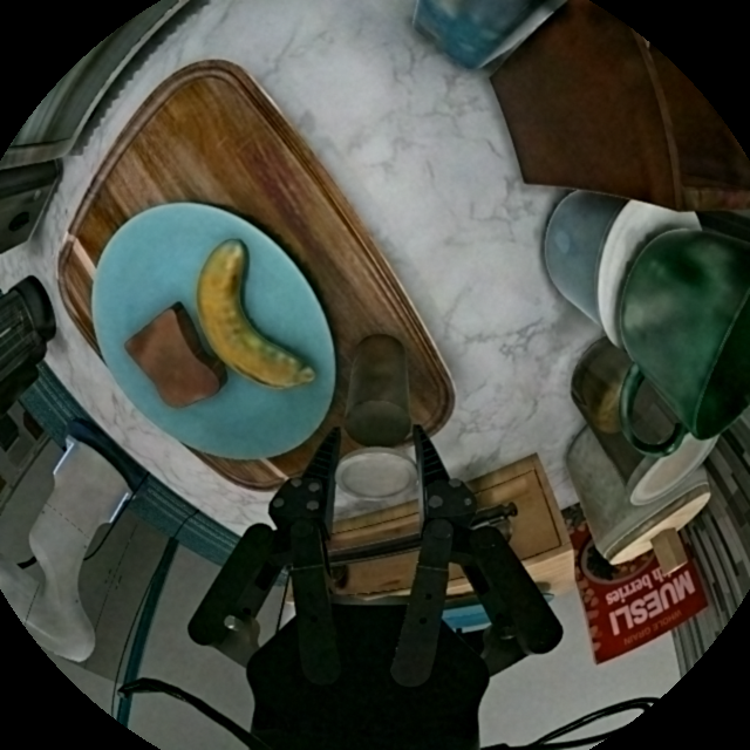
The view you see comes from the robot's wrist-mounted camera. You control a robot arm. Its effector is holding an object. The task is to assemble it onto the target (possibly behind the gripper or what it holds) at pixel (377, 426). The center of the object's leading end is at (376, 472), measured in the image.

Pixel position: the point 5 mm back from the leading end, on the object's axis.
(376, 480)

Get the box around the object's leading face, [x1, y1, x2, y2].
[336, 446, 417, 493]

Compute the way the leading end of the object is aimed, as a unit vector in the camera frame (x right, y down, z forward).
[0.01, -0.58, 0.82]

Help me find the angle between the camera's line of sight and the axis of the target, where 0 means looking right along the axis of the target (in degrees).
45°

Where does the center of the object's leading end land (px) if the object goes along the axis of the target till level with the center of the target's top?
(378, 432)

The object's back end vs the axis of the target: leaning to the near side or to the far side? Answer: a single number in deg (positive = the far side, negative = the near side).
0

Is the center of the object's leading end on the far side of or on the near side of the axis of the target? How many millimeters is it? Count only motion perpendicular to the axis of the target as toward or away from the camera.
Far side, 5 mm
